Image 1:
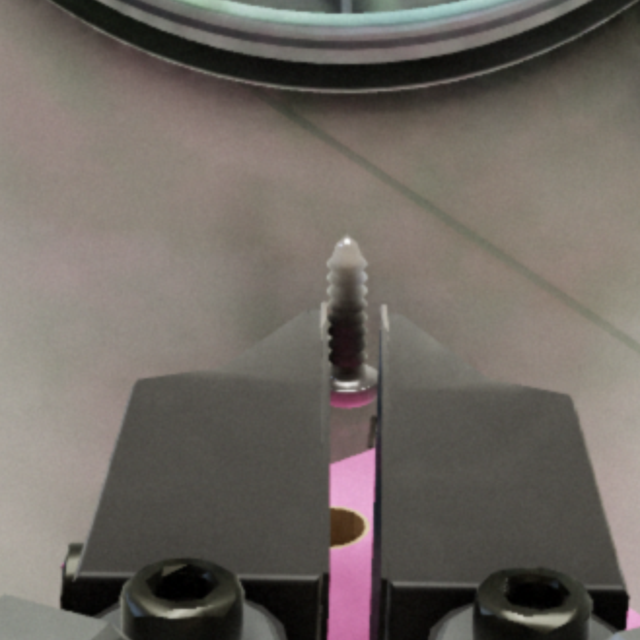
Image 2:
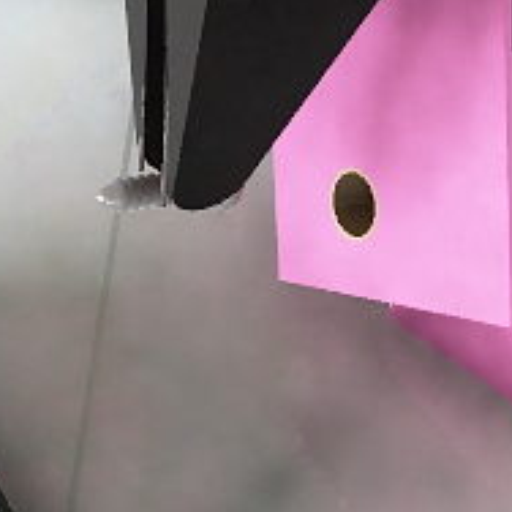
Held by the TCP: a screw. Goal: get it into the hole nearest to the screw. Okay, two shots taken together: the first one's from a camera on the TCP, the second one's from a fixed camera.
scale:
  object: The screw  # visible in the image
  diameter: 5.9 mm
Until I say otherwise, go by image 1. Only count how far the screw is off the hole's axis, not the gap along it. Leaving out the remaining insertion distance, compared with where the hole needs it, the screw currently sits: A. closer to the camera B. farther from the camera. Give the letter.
A
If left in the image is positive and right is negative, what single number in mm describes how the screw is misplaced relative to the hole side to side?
-2.0 mm
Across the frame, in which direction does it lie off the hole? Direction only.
right
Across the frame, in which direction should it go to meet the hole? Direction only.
left
